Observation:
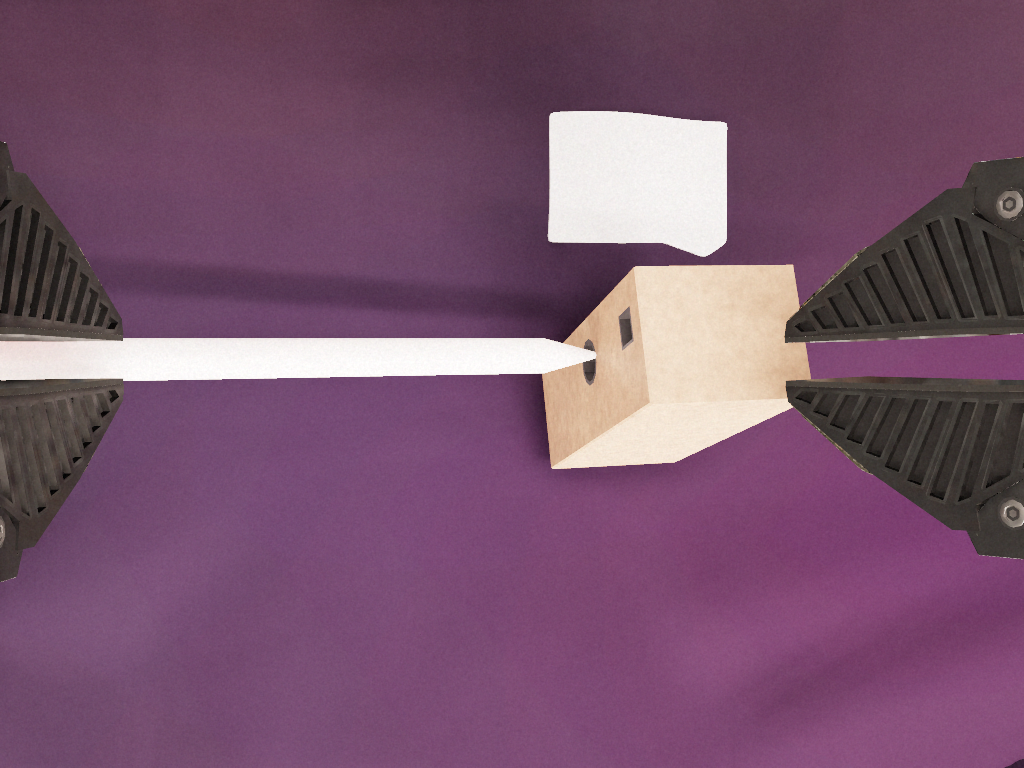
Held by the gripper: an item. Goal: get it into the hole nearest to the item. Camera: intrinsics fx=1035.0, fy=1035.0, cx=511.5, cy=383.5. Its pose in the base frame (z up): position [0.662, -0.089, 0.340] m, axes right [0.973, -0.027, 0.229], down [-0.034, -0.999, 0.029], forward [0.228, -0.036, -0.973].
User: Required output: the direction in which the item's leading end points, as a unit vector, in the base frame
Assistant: [0.97, -0.02, -0.25]

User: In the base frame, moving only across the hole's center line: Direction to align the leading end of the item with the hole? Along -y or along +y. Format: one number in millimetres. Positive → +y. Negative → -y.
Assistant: -1.8

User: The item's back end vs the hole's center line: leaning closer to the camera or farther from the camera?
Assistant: closer

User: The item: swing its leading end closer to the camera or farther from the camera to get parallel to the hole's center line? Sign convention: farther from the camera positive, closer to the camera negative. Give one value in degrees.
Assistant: -14

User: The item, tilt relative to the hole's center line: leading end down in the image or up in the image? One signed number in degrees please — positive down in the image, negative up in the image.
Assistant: 1

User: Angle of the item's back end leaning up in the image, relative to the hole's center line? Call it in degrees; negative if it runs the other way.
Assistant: 1

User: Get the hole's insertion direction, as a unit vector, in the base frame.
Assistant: [1.00, 0.00, 0.00]

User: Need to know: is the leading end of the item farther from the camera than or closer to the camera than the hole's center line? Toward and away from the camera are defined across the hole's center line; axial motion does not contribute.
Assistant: closer

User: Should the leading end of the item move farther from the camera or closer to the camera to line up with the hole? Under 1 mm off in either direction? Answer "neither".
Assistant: farther

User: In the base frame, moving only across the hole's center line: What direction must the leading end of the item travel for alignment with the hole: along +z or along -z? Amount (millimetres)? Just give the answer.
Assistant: -z, 6.4 mm
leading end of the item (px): (595, 355)
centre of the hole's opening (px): (589, 362)
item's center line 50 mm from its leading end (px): (411, 357)
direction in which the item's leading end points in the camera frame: [0.89, -0.02, 0.46]
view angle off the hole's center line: 73 deg
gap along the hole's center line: 0.3 mm
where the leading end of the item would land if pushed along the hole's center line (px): (596, 355)
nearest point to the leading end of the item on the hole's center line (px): (588, 362)
